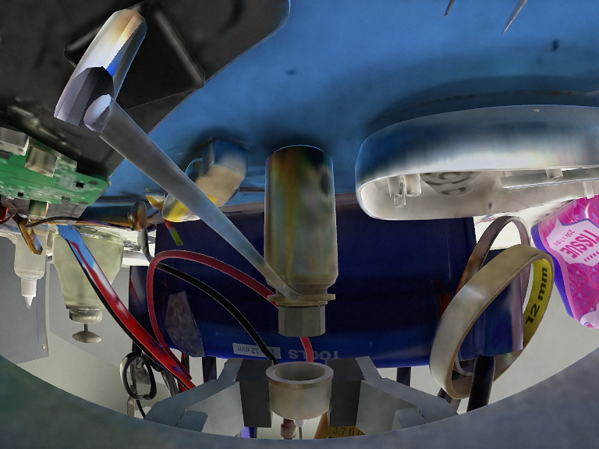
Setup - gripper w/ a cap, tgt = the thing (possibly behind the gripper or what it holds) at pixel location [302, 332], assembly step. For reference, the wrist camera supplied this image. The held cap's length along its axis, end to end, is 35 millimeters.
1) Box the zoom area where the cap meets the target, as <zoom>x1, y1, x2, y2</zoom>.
<zoom>210, 269, 390, 449</zoom>
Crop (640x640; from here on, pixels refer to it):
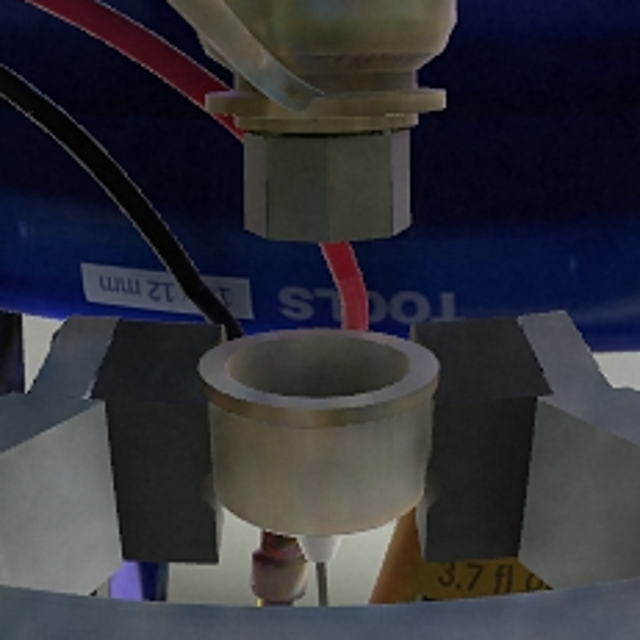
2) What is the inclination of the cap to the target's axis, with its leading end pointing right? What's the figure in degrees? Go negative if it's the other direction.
1
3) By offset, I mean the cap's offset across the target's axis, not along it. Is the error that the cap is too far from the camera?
No
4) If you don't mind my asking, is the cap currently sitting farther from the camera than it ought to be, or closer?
closer
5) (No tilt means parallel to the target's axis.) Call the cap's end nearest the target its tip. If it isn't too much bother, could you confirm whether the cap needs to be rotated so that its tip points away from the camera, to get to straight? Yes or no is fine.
Yes
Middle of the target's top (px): (328, 227)
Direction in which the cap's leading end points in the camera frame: [0.00, -0.98, 0.19]
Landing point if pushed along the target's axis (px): (316, 234)
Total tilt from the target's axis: 2°
